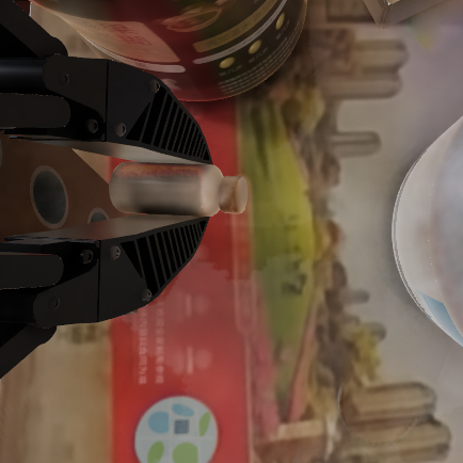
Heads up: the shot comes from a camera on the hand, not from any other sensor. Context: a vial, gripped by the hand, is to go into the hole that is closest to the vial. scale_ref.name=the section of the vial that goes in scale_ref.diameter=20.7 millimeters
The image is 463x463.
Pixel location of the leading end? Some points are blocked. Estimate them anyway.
x=123, y=186
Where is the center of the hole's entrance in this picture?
x=50, y=197
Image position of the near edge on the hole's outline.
x=34, y=199
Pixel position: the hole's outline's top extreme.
x=45, y=170
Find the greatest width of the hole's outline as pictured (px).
54 px
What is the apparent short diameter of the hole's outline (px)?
31 px
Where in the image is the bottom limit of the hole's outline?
x=55, y=223
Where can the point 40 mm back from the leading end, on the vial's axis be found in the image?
x=220, y=191
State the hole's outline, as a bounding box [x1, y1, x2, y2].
[33, 170, 65, 223]
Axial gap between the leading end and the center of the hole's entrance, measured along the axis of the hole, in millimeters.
29 mm
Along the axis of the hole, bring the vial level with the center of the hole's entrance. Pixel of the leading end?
x=44, y=197
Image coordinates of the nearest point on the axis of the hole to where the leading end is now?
x=127, y=186
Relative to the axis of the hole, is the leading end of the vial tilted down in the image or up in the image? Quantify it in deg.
up, 10°
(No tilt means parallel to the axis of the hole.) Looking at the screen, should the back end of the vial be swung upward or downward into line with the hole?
upward
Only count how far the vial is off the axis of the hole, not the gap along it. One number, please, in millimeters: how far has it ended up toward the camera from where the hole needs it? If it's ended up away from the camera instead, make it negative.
+4 mm
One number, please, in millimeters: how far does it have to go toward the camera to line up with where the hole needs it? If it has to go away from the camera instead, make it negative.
-4 mm
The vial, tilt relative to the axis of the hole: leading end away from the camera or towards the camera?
away
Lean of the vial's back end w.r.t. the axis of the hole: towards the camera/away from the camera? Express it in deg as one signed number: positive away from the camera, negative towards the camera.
-12
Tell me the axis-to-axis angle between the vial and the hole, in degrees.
15°
